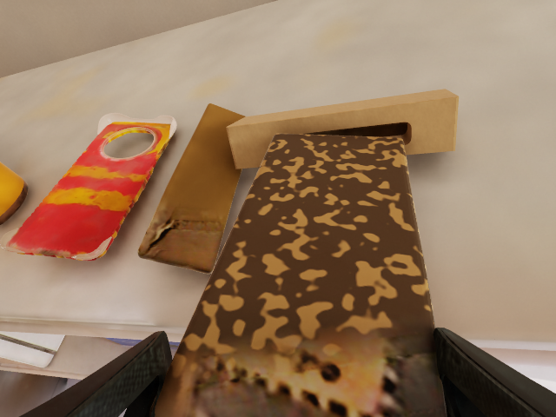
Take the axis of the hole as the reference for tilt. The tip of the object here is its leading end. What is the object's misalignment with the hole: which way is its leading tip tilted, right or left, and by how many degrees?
Left, 6 degrees
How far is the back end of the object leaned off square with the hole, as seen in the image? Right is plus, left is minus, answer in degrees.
6°
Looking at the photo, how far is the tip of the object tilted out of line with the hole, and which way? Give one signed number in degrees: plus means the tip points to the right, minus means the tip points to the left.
-6°
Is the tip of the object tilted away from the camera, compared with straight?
No
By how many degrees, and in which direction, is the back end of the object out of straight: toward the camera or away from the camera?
14°, away from the camera
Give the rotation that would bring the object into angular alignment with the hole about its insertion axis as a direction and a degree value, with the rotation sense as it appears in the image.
anticlockwise 9 deg
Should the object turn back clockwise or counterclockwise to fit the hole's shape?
counterclockwise
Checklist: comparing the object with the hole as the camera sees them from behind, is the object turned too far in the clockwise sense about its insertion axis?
Yes
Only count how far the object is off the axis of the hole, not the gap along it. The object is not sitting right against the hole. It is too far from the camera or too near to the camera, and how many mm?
Too far from the camera, by 1.1 mm.
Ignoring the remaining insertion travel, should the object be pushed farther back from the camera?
No.
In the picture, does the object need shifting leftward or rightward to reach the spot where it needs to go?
It needs shifting rightward.
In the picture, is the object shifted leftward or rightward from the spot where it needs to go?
It's shifted leftward.
